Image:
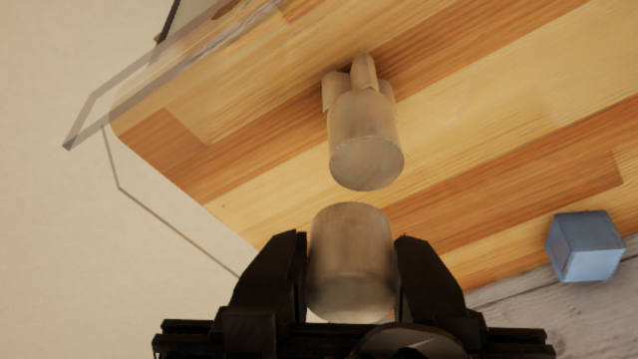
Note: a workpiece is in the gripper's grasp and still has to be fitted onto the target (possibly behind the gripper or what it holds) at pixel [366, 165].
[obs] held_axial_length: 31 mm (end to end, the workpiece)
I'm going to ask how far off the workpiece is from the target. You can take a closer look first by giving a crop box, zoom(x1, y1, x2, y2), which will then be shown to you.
zoom(240, 69, 530, 359)
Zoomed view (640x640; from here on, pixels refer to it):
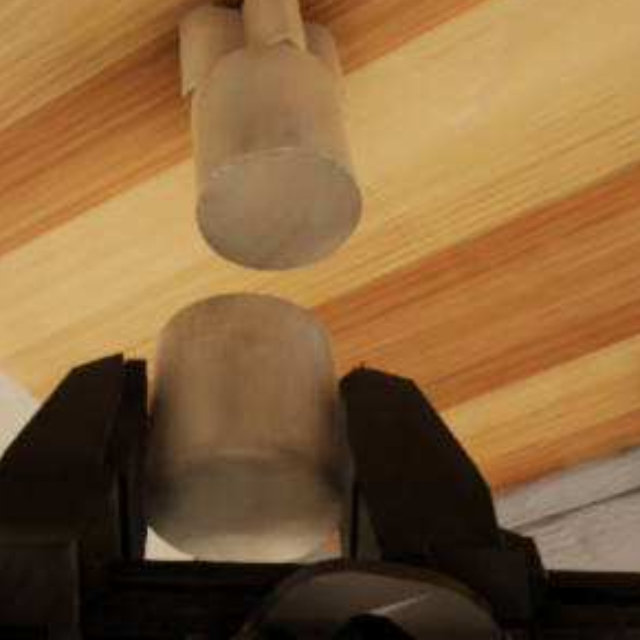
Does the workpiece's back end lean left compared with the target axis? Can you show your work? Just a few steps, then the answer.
Leading end at [244, 351]
30 mm back along its center line: [242, 511]
If it were straight, that would be at [258, 513]
The difference has a component of 15.4 px left
At about 7.08 px/mm, that's 15.4 / 7.08 = 2.2 mm
Its back end leans asin(2.2 / 30) = 4° that way, so its leading end points right
=> Yes
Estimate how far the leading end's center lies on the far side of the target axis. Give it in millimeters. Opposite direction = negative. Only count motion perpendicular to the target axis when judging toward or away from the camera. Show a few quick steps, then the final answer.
Leading end at [244, 351], target at [279, 213]
Gap along the axis ≈ 24.7 mm
Pushed straight on, it lands at [236, 244]
Its miss has a component of 26.6 px away from the camera
Scale that way ≈ 4.16 px/mm
Offset = 26.6 / 4.16 = 6.4 mm
=> 6.4
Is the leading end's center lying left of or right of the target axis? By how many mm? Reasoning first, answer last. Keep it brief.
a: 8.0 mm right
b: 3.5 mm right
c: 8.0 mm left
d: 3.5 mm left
Leading end at [244, 351], target at [279, 213]
Gap along the axis ≈ 24.7 mm
Pushed straight on, it lands at [236, 244]
Its miss has a component of 46.2 px left
Scale that way ≈ 5.77 px/mm
Offset = 46.2 / 5.77 = 8.0 mm
=> c
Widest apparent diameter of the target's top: 168 px
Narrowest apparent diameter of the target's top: 122 px
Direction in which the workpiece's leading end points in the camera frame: [0.06, -0.68, 0.73]
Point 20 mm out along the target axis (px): [289, 298]
